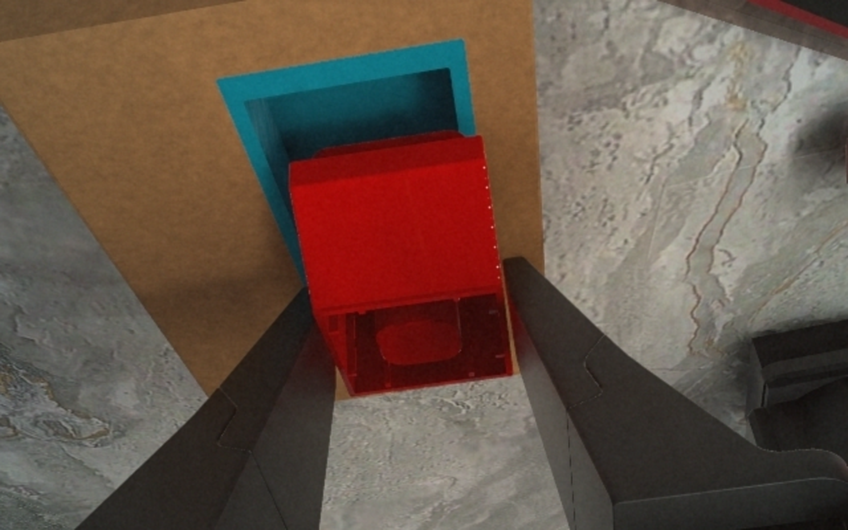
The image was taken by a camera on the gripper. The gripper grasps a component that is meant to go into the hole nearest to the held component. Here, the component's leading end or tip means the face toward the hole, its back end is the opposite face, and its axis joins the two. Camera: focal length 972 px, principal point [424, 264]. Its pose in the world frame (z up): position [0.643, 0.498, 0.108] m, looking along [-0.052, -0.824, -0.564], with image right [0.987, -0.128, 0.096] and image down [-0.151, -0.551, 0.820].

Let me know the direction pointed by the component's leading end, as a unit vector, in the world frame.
[0.02, 0.00, -1.00]

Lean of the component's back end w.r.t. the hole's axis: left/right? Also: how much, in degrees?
1° left

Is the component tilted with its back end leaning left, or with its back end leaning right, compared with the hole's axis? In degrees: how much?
1° left

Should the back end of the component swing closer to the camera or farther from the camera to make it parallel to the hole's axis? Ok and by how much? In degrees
0°

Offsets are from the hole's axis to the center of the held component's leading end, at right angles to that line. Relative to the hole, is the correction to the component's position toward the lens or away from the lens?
Toward the lens

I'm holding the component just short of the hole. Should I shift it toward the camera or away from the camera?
I should shift it toward the camera.

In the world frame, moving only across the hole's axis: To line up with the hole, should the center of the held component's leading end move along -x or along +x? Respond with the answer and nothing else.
-x

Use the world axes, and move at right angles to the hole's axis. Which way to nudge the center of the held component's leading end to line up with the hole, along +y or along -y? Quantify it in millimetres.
8.8 mm +y

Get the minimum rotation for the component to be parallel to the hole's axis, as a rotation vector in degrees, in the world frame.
[0, 1, 0]
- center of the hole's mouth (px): [379, 208]
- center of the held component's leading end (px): [410, 237]
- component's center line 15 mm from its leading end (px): [416, 304]
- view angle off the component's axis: 54°
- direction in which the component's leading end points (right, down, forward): [-0.08, -0.83, 0.56]
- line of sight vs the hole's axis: 52°
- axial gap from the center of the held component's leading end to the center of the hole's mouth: 1.2 mm
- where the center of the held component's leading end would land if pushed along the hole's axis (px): [410, 232]
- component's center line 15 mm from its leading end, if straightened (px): [418, 303]
